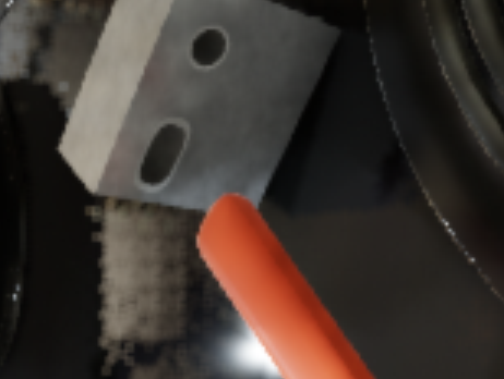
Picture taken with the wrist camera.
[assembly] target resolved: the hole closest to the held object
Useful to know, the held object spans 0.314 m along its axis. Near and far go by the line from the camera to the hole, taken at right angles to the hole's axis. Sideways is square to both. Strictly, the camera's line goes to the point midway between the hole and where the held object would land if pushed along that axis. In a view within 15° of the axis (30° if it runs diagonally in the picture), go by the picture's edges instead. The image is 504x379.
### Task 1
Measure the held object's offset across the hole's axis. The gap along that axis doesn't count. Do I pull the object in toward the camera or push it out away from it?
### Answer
Push it out away from the camera, 1.7 mm.
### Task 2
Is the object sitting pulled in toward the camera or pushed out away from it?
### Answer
Pulled in toward the camera, 1.7 mm.
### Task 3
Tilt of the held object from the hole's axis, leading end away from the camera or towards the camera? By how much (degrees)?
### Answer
towards, 2 degrees
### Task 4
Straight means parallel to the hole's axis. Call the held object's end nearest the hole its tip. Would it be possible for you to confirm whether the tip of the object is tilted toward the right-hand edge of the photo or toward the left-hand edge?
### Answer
It is tilted toward the right-hand edge.
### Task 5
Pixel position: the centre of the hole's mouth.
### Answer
x=162, y=155
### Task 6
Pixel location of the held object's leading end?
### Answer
x=215, y=212
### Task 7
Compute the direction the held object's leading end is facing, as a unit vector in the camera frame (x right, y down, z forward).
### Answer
[-0.42, -0.61, 0.67]
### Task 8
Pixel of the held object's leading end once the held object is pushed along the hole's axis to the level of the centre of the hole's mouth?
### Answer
x=156, y=153
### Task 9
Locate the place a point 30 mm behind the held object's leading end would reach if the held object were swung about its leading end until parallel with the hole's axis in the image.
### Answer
x=288, y=286
